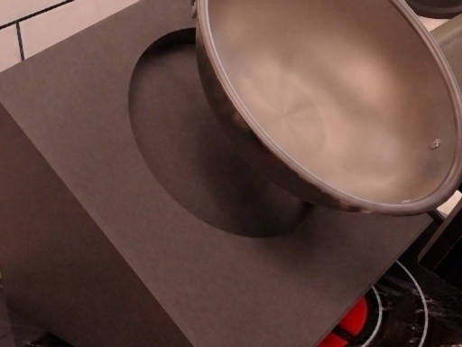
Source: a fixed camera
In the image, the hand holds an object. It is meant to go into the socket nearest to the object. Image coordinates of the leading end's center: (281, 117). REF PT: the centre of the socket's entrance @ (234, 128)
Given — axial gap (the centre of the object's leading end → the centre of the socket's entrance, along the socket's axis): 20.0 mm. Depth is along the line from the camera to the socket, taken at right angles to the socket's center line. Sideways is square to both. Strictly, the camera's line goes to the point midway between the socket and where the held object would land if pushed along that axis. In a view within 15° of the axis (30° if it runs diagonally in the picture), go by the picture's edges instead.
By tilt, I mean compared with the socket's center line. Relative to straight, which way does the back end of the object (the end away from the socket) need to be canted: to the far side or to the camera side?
Camera side
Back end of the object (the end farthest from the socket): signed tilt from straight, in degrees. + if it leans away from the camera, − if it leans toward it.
5°
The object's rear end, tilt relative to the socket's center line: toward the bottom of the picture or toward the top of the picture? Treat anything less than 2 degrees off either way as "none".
none
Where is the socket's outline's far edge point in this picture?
(295, 76)
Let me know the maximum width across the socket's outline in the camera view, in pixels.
235 px
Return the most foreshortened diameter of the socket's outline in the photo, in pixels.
171 px
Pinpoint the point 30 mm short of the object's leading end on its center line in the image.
(341, 63)
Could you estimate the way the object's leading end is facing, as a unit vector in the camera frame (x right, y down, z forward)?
[-0.54, 0.48, 0.69]
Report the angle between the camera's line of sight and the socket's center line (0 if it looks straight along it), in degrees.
43 degrees
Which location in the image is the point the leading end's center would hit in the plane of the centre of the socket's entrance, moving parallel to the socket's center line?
(248, 145)
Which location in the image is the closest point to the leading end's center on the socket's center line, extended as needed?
(267, 98)
